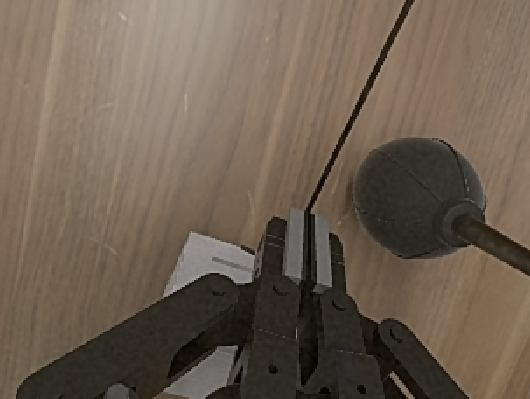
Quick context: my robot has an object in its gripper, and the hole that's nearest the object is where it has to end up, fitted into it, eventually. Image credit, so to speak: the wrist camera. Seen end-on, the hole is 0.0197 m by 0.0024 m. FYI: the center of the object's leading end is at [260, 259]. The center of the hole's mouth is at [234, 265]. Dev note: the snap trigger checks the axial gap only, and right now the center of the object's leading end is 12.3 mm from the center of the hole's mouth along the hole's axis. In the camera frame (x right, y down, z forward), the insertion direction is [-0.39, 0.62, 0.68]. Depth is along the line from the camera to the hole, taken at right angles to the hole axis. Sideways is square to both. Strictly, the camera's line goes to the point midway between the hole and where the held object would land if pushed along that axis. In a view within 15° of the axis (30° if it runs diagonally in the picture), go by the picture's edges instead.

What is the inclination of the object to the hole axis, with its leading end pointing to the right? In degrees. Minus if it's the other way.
6
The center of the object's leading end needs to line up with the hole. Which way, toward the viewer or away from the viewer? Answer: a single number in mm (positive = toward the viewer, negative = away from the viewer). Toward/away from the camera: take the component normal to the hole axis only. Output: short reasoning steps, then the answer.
Leading end at [260, 259], hole at [234, 265]
Gap along the axis ≈ 12.3 mm
Pushed straight in, it lands at [250, 275]
Its miss has a component of 0.5 px toward the viewer
Scale that way ≈ 1.85 px/mm
Offset = 0.5 / 1.85 = 0.3 mm
Answer: -0.3
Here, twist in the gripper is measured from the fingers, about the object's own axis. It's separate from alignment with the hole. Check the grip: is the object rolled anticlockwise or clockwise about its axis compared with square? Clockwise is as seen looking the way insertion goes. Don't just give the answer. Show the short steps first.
Across its leading end, its midline runs from [239, 249] to [280, 269]
Square in the fingers, that would run from [238, 253] to [281, 265]
So it's rolled about 15° clockwise
Answer: Clockwise
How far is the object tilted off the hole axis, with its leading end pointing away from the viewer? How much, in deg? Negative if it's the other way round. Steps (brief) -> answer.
Leading end at [260, 259]
50 mm back along its center line: [302, 163]
If it were straight, that would be at [311, 175]
The difference has a component of 6.7 px away from the viewer
At about 1.77 px/mm, that's 6.7 / 1.77 = 3.8 mm
Its back end leans asin(3.8 / 50) = 4° that way, so its leading end points toward the viewer
Answer: -4
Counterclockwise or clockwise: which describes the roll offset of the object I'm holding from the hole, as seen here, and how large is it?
Clockwise, 15°.
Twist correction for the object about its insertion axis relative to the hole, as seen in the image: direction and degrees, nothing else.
counterclockwise 15°
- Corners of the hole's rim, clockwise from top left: [212, 256], [256, 270], [255, 274], [211, 260]
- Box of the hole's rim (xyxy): [211, 256, 256, 274]
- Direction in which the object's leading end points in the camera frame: [-0.33, 0.71, 0.62]
